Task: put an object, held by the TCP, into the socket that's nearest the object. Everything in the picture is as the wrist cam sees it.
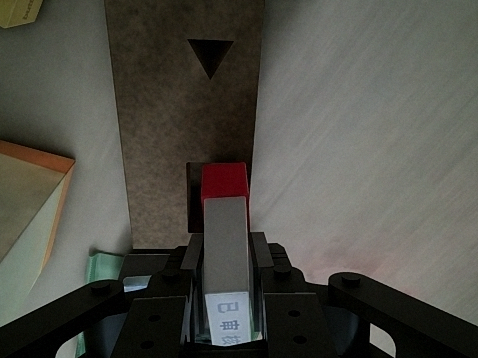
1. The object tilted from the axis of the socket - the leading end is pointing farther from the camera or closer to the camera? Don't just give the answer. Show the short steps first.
If it were straight, the object would be seen about 34° from end-on
It's seen about 38° from end-on
Its tail end leans 38 - 34 = 4° farther from the camera, so its leading end points closer to the camera
=> Closer
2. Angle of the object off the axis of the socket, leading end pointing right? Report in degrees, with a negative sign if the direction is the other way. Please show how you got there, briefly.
Leading end at (226, 197)
50 mm back along its center line: (229, 287)
If it were straight, that would be at (231, 279)
The difference has a component of 2.1 px left
At about 2.93 px/mm, that's 2.1 / 2.93 = 0.7 mm
Its tail end leans asin(0.7 / 50) = 1° that way, so its leading end points right
=> 1
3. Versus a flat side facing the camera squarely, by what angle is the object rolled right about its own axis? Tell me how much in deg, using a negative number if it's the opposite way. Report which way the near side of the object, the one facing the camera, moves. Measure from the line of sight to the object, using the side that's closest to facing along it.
-3
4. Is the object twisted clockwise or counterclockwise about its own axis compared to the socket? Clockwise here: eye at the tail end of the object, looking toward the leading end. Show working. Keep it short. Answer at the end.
Across its leading end, its midline runs from (206, 199) to (246, 196)
Matched to the socket, that would run from (206, 197) to (246, 198)
So it's rolled about 6° counterclockwise
=> Counterclockwise
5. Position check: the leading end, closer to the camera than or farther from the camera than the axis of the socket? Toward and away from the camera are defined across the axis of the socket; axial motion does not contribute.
Closer
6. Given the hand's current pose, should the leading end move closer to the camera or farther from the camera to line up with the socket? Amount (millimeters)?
4.2 mm farther
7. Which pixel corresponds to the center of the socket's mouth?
(208, 199)
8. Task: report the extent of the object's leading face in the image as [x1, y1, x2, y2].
[202, 161, 248, 229]
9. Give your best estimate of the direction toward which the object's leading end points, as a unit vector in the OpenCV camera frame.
[-0.04, -0.58, 0.81]
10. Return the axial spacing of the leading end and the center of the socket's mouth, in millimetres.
5.0
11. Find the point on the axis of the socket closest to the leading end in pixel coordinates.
(208, 206)
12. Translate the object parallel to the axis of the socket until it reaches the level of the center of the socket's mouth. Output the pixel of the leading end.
(226, 192)
